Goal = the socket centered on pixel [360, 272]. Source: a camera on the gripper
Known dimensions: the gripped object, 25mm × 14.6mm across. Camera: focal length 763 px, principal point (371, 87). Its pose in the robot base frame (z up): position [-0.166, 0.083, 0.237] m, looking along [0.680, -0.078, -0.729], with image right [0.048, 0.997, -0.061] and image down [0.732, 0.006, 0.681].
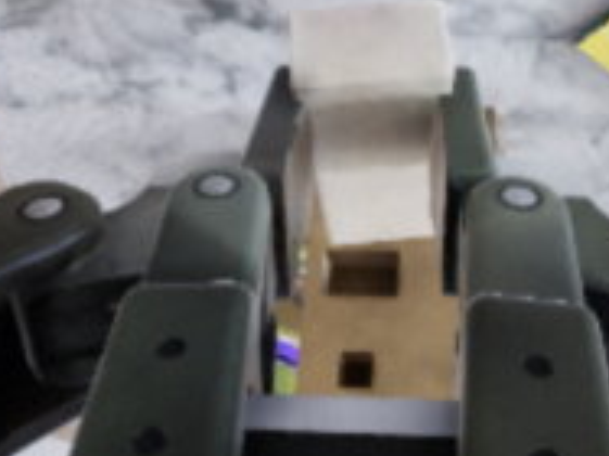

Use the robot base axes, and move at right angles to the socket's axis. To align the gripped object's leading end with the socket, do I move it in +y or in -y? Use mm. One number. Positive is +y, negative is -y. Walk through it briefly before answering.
Move right ≈ -9.0 mm, along [-0.08, 0.97, -0.24]
Move away from the camera ≈ 10.0 mm, along [-0.30, -0.26, -0.92]
y: -9.0 × 0.97 + 10.0 × -0.26 = -11.3 mm
Answer: -11.3
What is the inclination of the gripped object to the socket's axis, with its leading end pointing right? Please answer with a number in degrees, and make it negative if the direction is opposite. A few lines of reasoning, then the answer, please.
Leading end at (380, 212)
50 mm back along its center line: (373, 116)
If it were straight, that would be at (365, 118)
The difference has a component of 8.6 px right
At about 5.44 px/mm, that's 8.6 / 5.44 = 1.6 mm
Its back end leans asin(1.6 / 50) = 2° that way, so its leading end points left
Answer: -2
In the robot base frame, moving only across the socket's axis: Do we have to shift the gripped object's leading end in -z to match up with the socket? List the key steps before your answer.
Move right ≈ -9.0 mm, along [-0.08, 0.97, -0.24]
Move away from the camera ≈ 10.0 mm, along [-0.30, -0.26, -0.92]
z: -9.0 × -0.24 + 10.0 × -0.92 = -7.0 mm
Answer: yes
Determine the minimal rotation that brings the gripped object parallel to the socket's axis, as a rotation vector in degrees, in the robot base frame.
[1, 1, 2]
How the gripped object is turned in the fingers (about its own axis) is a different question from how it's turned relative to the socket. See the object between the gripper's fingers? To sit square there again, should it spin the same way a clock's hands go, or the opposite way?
It should spin the same way as a clock's hands, by 7°.
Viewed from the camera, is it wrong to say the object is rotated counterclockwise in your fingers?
No
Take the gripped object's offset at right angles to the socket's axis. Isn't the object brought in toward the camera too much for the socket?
Yes
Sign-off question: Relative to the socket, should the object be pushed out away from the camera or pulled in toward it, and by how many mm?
Out away from the camera, 10.0 mm
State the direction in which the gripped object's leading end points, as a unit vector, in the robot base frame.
[0.95, -0.03, -0.30]
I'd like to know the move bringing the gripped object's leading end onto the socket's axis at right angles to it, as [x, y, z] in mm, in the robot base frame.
[-2.2, -11.3, -7.0]
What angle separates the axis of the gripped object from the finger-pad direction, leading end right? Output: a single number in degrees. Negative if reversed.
2
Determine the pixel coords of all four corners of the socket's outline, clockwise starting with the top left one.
(324, 249), (399, 251), (398, 297), (320, 295)
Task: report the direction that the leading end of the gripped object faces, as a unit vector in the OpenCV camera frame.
[0.03, 0.49, 0.87]
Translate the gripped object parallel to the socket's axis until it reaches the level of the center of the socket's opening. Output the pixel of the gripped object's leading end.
(393, 295)
